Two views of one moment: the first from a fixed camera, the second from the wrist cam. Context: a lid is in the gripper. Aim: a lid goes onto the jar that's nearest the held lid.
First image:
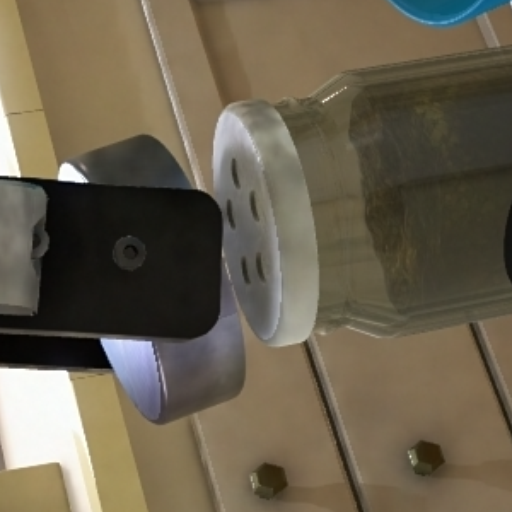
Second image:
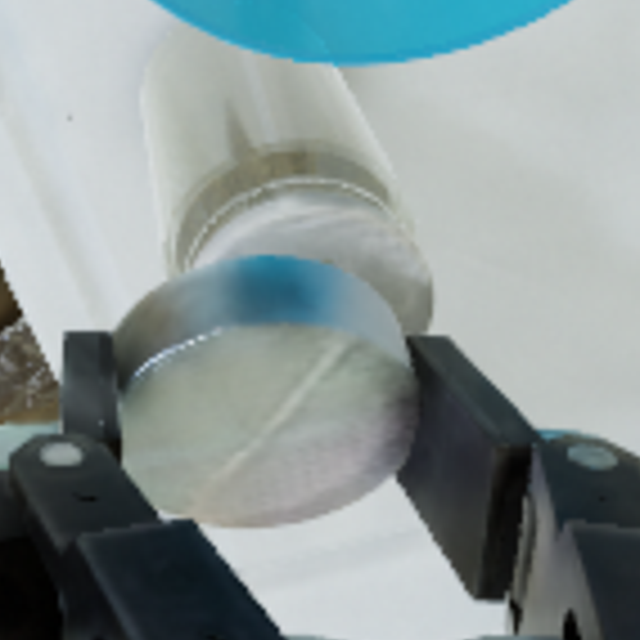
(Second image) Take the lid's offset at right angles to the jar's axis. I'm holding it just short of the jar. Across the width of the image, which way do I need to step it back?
To the right.

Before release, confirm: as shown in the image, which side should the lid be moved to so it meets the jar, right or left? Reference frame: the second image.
Right

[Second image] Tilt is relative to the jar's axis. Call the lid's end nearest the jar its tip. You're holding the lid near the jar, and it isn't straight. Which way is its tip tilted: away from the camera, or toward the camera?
toward

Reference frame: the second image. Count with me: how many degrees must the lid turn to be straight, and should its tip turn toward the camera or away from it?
9 degrees, away from the camera.

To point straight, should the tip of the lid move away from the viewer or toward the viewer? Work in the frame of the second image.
away

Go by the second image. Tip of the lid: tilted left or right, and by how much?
Right by 2°
